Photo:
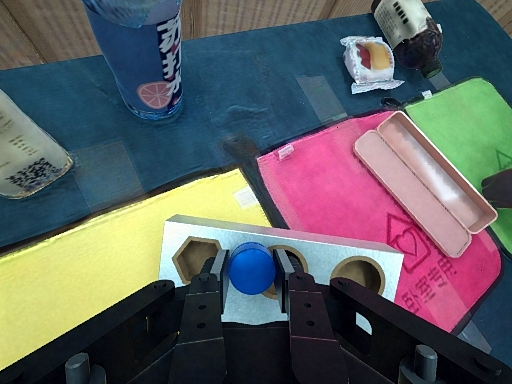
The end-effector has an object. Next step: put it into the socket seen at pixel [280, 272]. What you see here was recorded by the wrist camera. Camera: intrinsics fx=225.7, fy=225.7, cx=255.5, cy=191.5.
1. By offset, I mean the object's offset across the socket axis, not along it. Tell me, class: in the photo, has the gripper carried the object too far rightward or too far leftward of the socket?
It has carried it too far leftward.

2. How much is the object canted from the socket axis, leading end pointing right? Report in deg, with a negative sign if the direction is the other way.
-1

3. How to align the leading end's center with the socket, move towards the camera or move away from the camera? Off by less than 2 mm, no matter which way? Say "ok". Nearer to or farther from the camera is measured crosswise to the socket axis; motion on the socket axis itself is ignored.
Away

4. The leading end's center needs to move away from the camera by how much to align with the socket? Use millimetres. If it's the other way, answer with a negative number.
+12
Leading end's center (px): (251, 263)
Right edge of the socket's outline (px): (303, 269)
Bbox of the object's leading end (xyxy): [229, 241, 273, 284]
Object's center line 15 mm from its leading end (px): (251, 271)
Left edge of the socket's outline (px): (256, 276)
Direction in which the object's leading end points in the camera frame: [-0.03, -0.02, 1.00]
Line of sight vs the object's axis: 19°
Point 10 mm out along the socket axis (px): (281, 279)
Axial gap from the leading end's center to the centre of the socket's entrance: 5 mm
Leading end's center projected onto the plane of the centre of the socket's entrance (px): (251, 260)
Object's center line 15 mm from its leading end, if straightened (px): (251, 273)
